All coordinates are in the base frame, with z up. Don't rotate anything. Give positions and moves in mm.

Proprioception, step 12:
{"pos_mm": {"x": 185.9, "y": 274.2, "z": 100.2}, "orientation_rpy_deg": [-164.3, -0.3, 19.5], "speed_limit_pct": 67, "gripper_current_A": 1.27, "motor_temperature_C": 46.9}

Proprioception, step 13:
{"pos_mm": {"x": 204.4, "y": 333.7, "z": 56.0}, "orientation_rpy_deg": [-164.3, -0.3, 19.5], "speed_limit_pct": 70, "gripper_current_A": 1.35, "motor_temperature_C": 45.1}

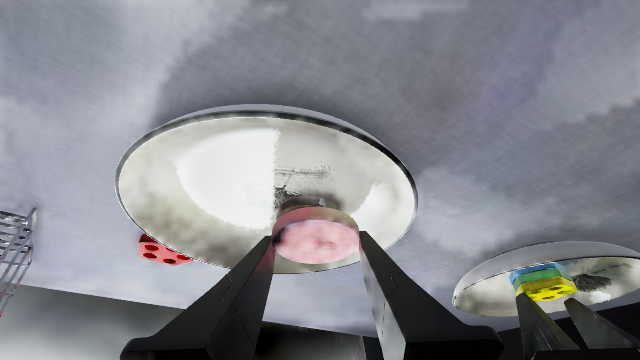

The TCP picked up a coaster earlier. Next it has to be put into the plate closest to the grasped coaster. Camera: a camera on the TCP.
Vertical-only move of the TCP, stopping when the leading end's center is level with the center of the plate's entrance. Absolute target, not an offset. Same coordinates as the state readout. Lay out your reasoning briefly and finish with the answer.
Now at {"x": 204.4, "y": 333.7, "z": 56.0}
Move by {"x": 0.0, "y": 0.0, "z": -21.1}
x: 204.4 + 0.0 = 204.4
y: 333.7 + 0.0 = 333.7
z: 56.0 - 21.1 = 34.9
So: {"x": 204.4, "y": 333.7, "z": 34.9}

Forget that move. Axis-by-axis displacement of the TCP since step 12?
{"x": 18.5, "y": 59.5, "z": -44.2}
